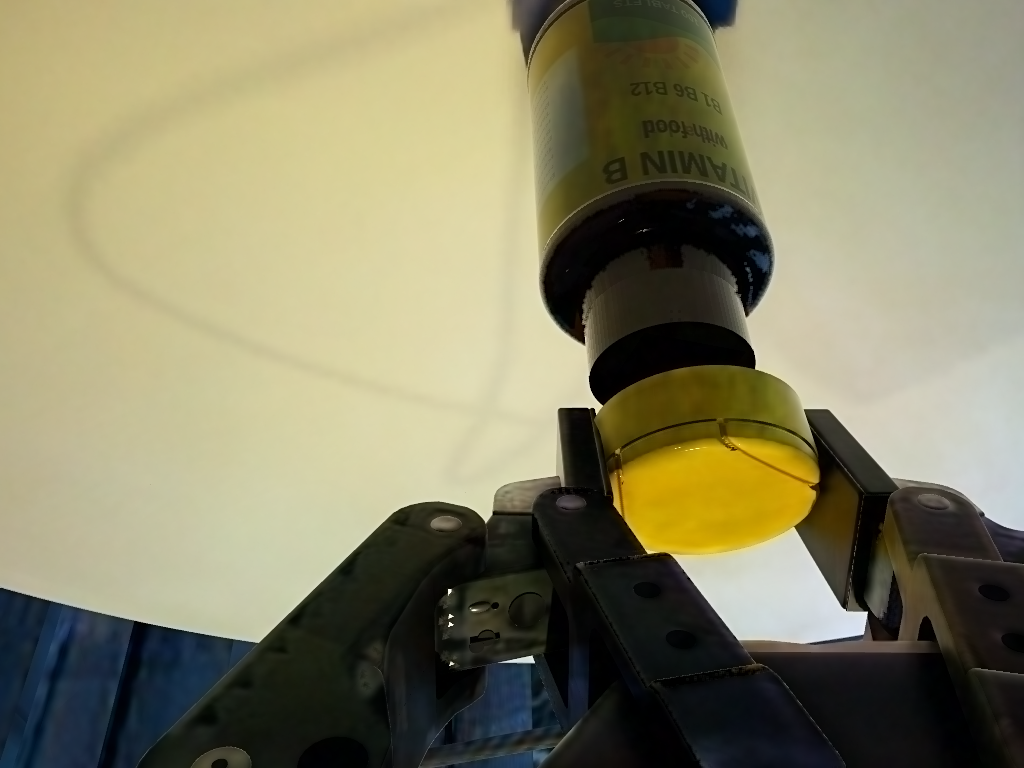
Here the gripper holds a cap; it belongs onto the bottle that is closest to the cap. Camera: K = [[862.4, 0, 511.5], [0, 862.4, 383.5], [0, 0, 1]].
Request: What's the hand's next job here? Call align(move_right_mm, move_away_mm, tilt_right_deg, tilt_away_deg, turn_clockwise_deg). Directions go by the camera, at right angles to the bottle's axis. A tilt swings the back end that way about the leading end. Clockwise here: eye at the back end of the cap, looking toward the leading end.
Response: align(-2.7, -2.1, 1, 0, 0)
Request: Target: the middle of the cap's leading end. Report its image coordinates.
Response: (695, 429)
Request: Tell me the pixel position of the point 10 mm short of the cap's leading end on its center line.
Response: (702, 475)
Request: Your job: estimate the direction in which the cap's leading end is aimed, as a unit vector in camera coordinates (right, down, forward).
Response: [-0.01, -0.80, 0.60]
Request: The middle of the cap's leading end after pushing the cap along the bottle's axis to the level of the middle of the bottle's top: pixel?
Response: (686, 379)
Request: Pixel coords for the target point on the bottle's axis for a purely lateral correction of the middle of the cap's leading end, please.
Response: (679, 425)
